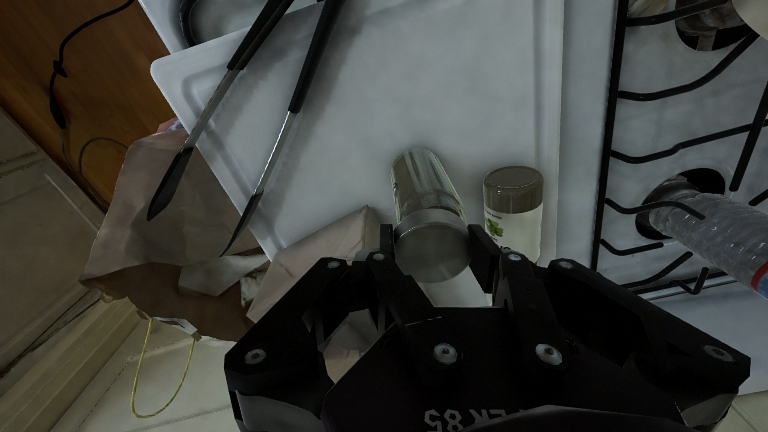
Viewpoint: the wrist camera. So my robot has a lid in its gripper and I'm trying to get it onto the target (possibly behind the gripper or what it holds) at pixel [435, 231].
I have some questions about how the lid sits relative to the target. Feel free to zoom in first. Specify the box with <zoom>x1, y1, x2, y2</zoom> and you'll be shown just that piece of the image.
<zoom>340, 190, 470, 320</zoom>
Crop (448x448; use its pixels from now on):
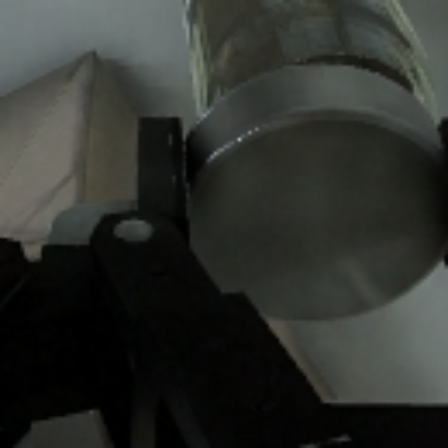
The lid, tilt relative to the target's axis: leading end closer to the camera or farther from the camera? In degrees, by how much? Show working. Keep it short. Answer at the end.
Leading end at (307, 175)
10 mm back along its center line: (317, 214)
If it were straight, that would be at (318, 213)
The difference has a component of 1.1 px farther from the camera
At about 4.89 px/mm, that's 1.1 / 4.89 = 0.2 mm
Its back end leans asin(0.2 / 10) = 1° that way, so its leading end points closer to the camera
Final answer: closer, 1°
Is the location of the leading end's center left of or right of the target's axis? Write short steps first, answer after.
Leading end at (307, 175), target at (328, 143)
Gap along the axis ≈ 7.2 mm
Pushed straight on, it lands at (300, 150)
Its miss has a component of 28.9 px left
Scale that way ≈ 5.84 px/mm
Offset = 28.9 / 5.84 = 4.9 mm
Final answer: left
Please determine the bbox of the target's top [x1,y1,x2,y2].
[216, 45, 440, 230]
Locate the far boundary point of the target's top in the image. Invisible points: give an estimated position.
(353, 226)
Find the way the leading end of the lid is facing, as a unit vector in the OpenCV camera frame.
[-0.02, -0.55, 0.84]
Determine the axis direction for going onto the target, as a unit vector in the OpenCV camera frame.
[-0.04, -0.52, 0.85]
